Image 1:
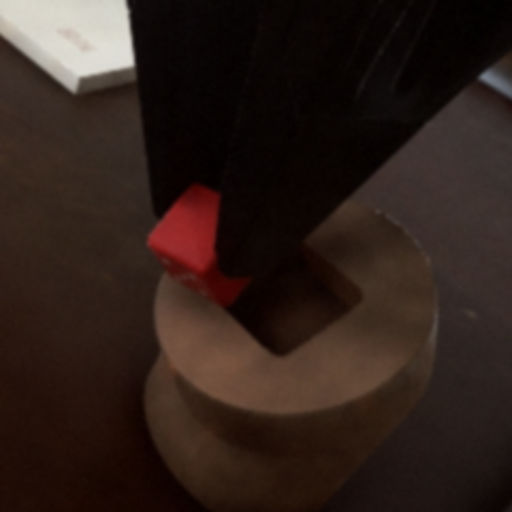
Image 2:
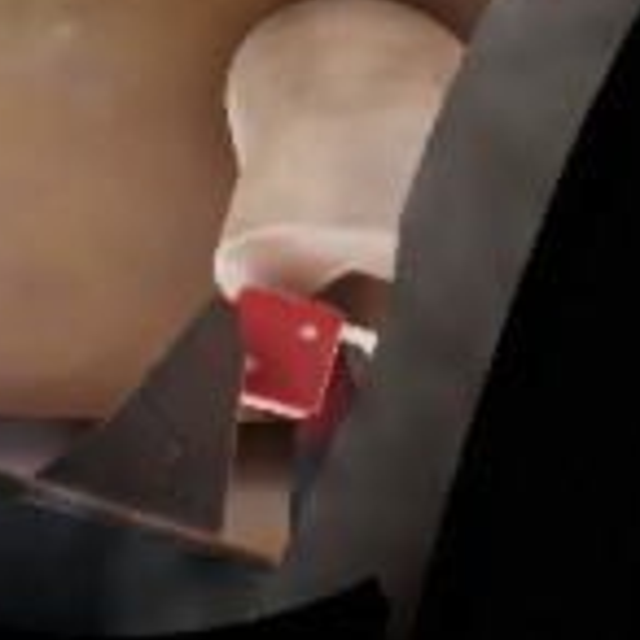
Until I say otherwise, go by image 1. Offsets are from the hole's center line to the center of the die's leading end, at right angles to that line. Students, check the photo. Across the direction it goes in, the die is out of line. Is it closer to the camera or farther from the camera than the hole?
Farther

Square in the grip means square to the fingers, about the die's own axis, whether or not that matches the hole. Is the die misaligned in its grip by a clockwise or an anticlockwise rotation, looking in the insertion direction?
Anticlockwise

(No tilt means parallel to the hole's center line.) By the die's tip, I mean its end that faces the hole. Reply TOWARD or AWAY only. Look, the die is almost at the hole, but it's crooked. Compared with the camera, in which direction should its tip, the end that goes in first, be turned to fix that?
TOWARD

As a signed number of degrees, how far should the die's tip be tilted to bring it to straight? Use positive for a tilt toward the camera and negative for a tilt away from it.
+6°

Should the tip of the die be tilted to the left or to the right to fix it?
The tip should be tilted to the left.

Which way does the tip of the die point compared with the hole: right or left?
Right

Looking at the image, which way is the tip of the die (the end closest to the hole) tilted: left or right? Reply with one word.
right

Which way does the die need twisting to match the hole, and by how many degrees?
Clockwise, 12°

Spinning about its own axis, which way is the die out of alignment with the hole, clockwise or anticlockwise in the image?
It's out anticlockwise.

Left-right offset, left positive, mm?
9.7 mm

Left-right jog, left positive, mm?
-9.7 mm
